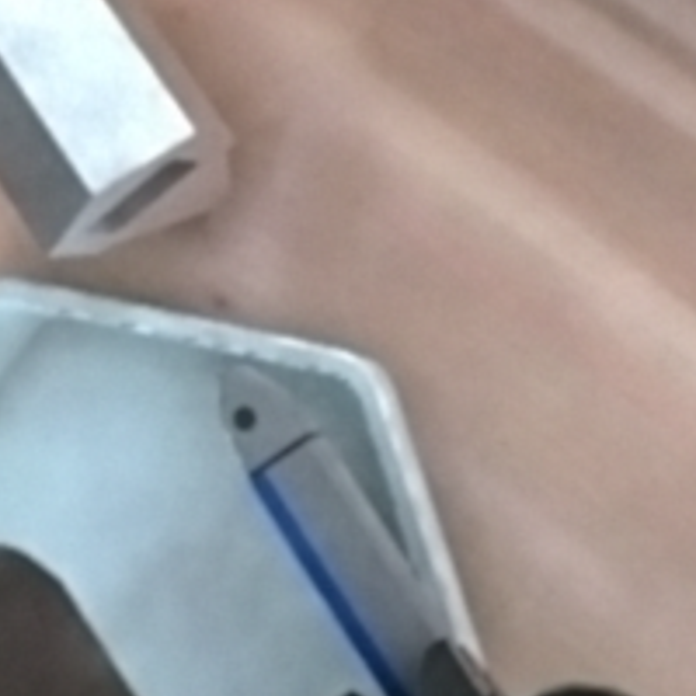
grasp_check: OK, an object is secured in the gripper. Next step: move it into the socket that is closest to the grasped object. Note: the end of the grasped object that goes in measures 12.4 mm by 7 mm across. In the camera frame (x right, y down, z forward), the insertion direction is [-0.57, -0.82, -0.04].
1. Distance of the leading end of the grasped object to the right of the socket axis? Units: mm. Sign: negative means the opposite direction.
-3.8
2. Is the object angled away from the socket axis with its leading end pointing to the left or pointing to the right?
right
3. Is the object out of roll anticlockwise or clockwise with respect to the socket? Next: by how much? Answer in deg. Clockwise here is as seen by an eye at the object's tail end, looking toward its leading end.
clockwise, 2 deg
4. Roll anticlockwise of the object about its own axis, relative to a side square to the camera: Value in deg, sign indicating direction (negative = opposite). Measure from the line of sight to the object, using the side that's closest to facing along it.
18
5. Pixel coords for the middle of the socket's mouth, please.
(142, 197)
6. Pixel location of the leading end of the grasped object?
(230, 369)
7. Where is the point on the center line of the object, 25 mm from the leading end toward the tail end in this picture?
(319, 511)
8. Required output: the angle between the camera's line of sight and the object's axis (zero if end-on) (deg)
79 deg
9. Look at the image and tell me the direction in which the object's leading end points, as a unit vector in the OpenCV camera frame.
[-0.54, -0.84, 0.04]
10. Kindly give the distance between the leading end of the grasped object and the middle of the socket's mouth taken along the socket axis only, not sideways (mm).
28.1 mm
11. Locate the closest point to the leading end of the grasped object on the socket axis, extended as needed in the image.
(248, 351)
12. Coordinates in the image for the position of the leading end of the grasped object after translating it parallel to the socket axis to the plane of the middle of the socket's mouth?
(126, 218)
